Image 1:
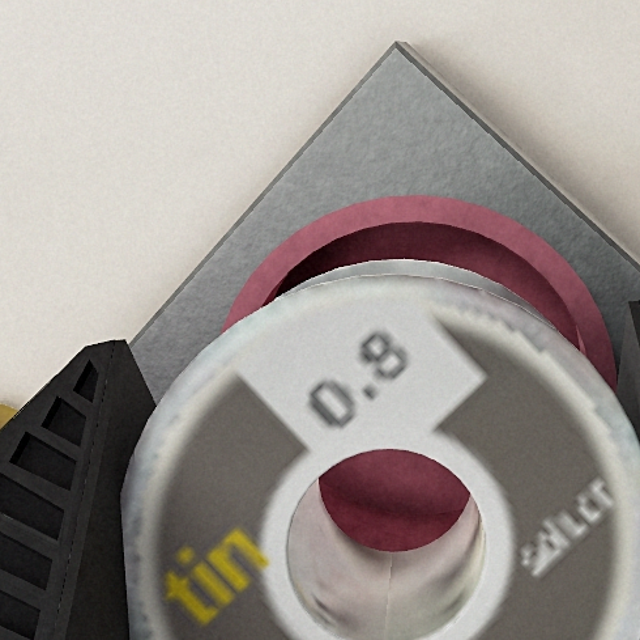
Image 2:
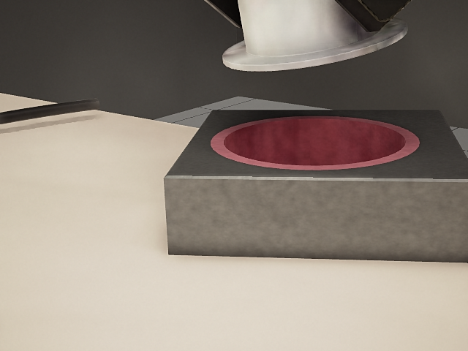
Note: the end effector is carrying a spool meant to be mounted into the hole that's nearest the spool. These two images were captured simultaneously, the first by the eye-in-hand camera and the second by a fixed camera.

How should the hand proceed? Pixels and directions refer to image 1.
Swing the spool's tail end 2° to the left and 9° further from the camera, pivoting on its leading end. Then slide it straight in.
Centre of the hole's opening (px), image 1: (412, 397)
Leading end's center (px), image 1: (395, 472)
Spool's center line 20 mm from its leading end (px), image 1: (393, 518)
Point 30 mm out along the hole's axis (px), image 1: (397, 472)
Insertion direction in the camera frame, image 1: [0.06, -0.16, 0.98]
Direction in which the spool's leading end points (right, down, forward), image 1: [-0.01, -0.01, 1.00]
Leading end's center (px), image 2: (314, 47)
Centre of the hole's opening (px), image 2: (313, 139)
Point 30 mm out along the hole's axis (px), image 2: (313, 46)
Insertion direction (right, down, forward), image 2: [0.03, 0.95, 0.31]
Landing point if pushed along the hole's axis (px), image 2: (313, 139)
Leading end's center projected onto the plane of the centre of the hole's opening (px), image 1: (410, 397)
